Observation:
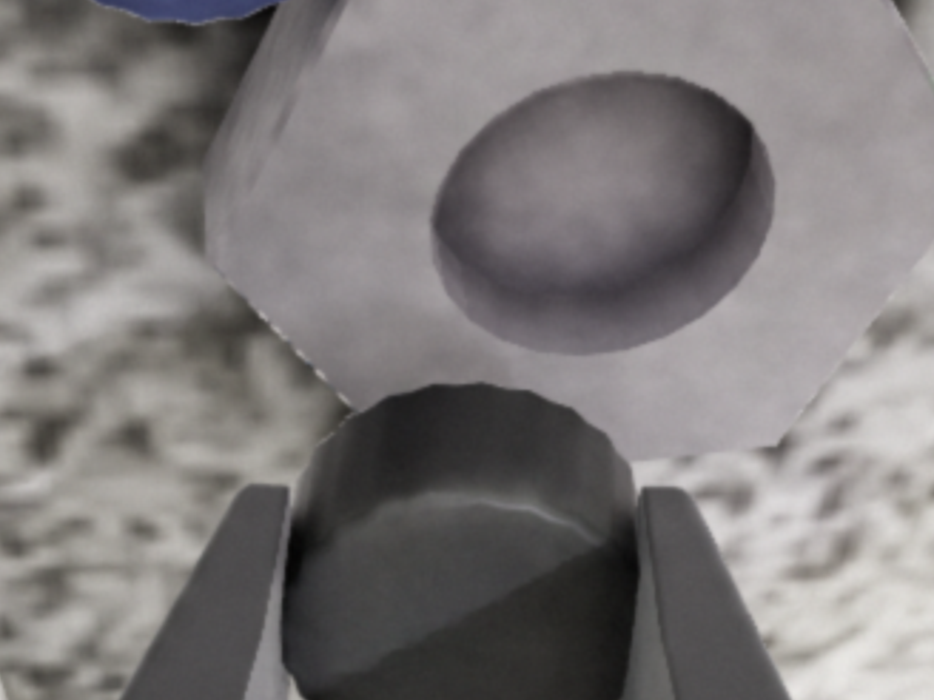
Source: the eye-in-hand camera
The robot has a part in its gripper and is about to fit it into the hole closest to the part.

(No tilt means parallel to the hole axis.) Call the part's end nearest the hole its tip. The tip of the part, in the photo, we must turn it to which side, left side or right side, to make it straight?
left
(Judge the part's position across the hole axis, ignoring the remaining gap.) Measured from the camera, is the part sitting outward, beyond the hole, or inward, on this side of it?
Outward
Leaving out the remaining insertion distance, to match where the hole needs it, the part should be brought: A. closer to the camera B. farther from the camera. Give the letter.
A
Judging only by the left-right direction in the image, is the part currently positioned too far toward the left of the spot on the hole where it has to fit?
Yes
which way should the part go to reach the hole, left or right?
right
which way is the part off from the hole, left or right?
left
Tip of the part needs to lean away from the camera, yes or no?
No
